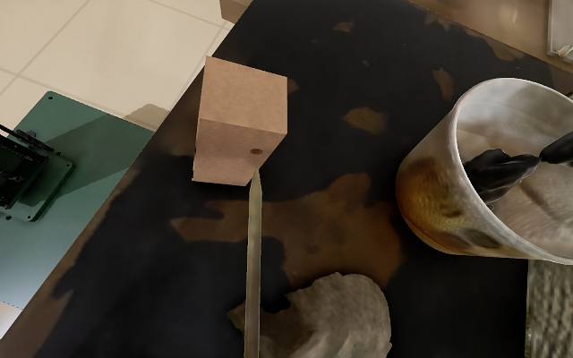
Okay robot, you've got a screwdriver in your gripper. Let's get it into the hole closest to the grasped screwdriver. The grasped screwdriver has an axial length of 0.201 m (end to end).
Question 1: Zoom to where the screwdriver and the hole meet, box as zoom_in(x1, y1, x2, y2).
zoom_in(200, 110, 300, 210)
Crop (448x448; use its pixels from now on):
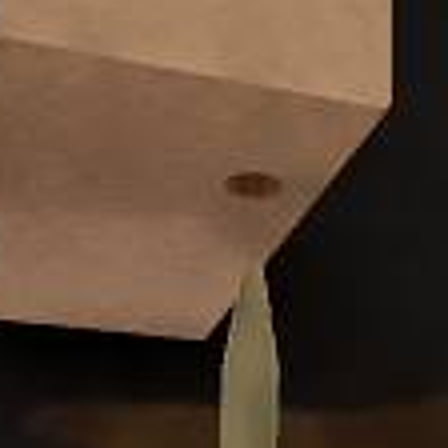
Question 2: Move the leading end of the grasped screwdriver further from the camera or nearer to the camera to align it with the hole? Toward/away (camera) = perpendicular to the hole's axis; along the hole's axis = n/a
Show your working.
Leading end at [253, 262], hole at [254, 185]
Gap along the axis ≈ 11.8 mm
Pushed straight in, it lands at [256, 169]
Its miss has a component of 16.6 px nearer to the camera
Scale that way ≈ 3.58 px/mm
Offset = 16.6 / 3.58 = 4.6 mm
Final answer: Further
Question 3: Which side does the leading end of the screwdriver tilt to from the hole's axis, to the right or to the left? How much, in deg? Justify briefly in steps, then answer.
Leading end at [253, 262]
10 mm back along its center line: [251, 347]
If it were straight, that would be at [250, 346]
The difference has a component of 1.8 px to the right
At about 9.04 px/mm, that's 1.8 / 9.04 = 0.2 mm
Its tail end leans asin(0.2 / 10) = 1° that way, so its leading end points to the left
Final answer: Left, 1°
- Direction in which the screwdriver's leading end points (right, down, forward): [-0.02, -0.96, 0.28]
